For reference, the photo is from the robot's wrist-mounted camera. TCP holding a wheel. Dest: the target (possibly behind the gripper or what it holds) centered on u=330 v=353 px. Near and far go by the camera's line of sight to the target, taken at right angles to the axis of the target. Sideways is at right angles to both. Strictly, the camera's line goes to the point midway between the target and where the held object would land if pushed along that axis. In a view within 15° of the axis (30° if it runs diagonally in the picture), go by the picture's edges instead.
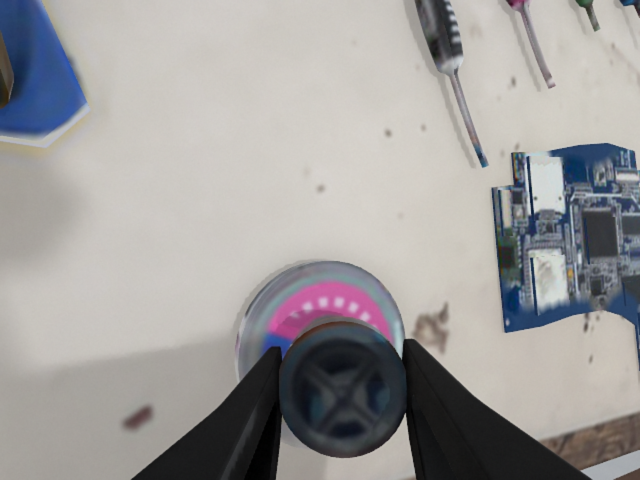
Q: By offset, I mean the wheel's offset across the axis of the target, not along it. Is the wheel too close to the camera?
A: No.
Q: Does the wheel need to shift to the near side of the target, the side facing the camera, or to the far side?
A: near
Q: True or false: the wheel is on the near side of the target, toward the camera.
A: False
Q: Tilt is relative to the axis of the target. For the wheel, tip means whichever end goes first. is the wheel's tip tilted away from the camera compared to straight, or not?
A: yes
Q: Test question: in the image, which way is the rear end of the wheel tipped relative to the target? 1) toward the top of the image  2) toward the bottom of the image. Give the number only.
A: 2
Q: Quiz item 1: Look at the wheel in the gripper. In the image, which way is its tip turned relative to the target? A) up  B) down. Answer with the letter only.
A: A
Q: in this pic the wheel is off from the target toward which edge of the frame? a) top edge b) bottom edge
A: b
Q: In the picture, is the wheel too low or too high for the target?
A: It's too low in the picture.
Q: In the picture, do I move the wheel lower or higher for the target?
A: Move it higher in the picture.
